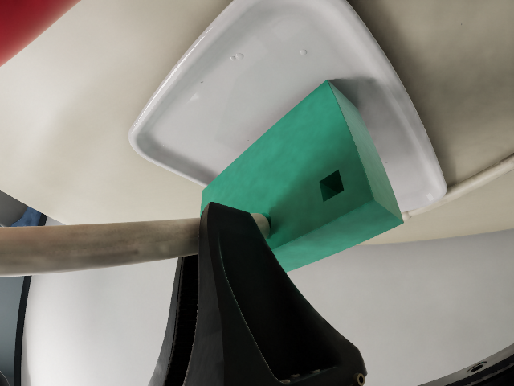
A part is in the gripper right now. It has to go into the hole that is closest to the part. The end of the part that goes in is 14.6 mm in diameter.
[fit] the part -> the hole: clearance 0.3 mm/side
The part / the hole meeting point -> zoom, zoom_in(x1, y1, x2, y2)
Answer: zoom_in(150, 160, 300, 310)
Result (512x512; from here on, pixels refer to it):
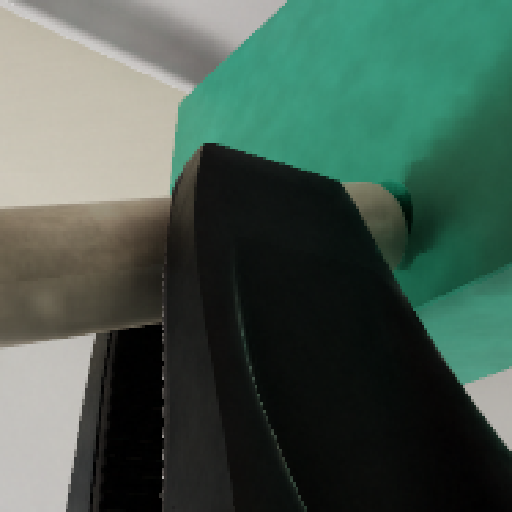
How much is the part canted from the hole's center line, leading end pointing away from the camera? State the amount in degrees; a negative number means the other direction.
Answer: 15
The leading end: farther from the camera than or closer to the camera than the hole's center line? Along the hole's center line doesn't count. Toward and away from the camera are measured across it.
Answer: closer
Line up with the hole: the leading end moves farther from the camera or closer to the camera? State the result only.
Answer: farther
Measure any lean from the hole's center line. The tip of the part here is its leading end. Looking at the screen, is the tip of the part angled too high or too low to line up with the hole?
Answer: Too high
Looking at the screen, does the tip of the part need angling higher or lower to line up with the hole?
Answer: Lower
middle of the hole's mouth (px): [379, 228]
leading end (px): [377, 230]
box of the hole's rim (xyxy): [347, 180, 412, 276]
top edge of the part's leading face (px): [383, 184]
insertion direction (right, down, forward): [0.77, 0.34, 0.53]
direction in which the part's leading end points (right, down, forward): [0.68, 0.00, 0.73]
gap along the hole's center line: 3 mm
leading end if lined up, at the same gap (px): [366, 223]
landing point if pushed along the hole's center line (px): [390, 234]
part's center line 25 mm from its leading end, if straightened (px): [232, 177]
